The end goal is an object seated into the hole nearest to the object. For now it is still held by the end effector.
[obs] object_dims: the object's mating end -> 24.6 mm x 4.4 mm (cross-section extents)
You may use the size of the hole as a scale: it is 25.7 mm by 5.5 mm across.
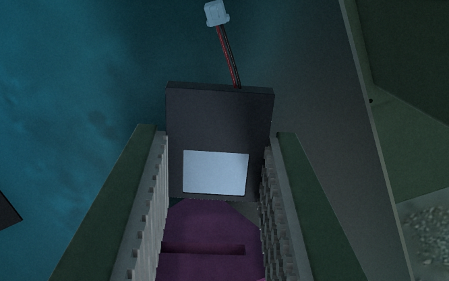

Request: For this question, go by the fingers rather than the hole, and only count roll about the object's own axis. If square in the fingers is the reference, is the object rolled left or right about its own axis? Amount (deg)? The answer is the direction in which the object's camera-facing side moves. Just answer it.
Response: 1° left

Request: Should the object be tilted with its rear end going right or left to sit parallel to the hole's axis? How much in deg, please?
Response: 0°

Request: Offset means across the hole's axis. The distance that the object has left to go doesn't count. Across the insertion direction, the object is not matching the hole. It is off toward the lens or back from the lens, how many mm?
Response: Toward the lens, 3.3 mm.

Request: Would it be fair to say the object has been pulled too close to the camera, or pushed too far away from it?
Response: pulled

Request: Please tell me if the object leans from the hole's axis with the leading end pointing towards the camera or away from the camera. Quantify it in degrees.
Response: 9° away

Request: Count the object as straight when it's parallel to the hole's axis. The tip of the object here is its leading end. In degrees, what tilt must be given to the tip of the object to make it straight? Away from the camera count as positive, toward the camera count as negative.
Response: -9°

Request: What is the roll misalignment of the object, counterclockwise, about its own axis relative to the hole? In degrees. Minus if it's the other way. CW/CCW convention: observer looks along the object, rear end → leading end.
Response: -2

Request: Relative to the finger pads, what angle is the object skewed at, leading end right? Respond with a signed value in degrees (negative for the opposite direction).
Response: 0
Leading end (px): [213, 194]
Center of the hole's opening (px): [202, 248]
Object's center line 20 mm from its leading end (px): [217, 128]
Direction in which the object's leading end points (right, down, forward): [-0.07, 0.85, 0.52]
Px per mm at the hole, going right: 3.4

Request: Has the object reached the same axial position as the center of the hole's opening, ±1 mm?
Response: No
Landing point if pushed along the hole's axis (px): [209, 255]
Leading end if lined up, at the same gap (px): [204, 188]
